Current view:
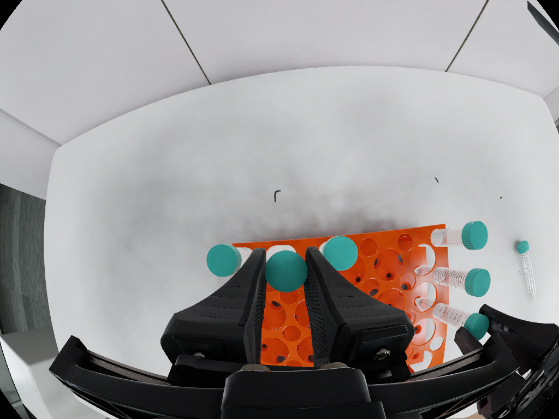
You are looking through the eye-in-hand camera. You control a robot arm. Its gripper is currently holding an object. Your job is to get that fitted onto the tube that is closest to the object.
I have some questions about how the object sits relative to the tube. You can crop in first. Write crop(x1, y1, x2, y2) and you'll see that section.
crop(220, 210, 320, 310)
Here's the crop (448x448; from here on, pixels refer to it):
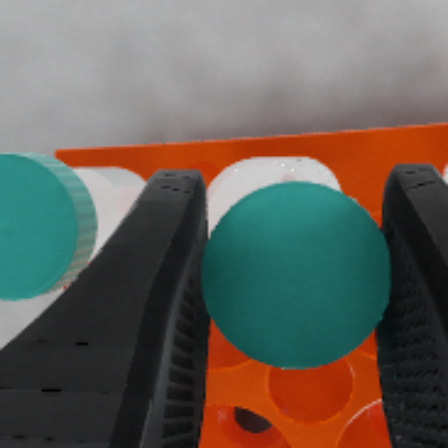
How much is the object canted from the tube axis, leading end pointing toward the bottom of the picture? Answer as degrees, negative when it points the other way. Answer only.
+2.8
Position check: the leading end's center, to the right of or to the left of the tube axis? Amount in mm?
5.8 mm right
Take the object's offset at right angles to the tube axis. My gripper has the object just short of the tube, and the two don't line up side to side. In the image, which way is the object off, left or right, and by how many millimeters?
Right, 5.8 mm
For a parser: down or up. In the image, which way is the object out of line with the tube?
down
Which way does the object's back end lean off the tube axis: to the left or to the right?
Right
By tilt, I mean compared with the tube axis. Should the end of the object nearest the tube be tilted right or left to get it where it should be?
right
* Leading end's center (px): (294, 270)
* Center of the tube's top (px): (260, 219)
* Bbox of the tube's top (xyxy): [199, 157, 323, 281]
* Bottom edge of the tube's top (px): (260, 281)
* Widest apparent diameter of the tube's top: 125 px
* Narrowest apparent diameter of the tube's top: 122 px
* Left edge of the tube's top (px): (198, 218)
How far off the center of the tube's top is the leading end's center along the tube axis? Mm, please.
Unclear from nearly end-on: roughly 7 to 22 mm. A look from the side would settle it.
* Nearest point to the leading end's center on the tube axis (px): (245, 227)
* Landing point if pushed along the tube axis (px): (304, 257)
